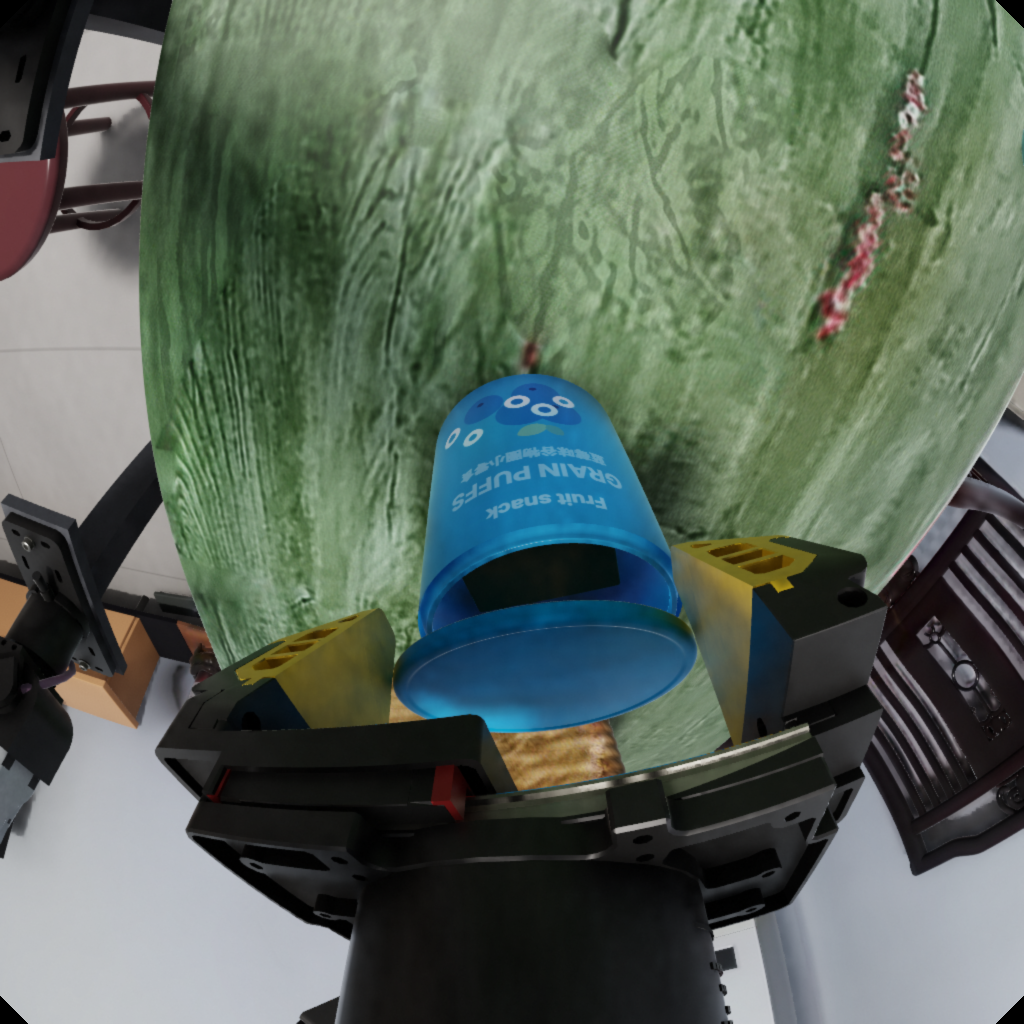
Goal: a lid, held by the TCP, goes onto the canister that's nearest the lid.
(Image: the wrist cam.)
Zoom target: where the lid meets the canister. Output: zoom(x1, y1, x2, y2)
zoom(300, 400, 750, 850)
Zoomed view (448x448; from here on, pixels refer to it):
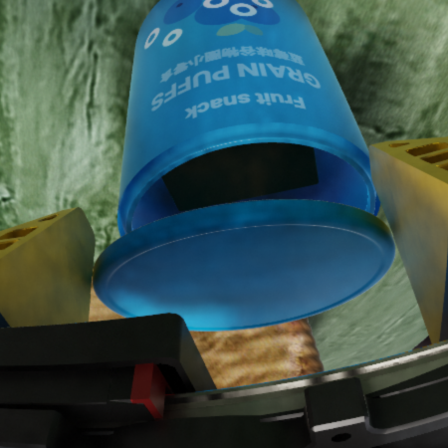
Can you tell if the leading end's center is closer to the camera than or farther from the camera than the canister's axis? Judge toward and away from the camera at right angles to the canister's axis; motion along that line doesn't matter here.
farther
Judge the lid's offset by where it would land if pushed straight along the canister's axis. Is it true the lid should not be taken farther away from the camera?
Yes
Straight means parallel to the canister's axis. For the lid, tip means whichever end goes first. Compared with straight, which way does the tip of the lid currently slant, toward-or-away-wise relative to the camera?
Toward the camera
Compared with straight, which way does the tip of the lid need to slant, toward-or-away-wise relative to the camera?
Away from the camera
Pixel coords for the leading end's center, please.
(245, 275)
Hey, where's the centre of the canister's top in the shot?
(253, 231)
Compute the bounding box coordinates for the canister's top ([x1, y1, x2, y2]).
[125, 138, 375, 293]
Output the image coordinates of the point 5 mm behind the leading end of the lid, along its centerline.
(246, 289)
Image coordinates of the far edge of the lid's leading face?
(252, 317)
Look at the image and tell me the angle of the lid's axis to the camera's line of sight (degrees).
68°
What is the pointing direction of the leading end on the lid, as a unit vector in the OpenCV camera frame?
[-0.07, -0.75, 0.66]
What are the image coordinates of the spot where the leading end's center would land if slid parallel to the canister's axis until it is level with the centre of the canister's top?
(240, 236)
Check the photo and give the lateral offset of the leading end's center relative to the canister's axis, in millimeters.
5 mm
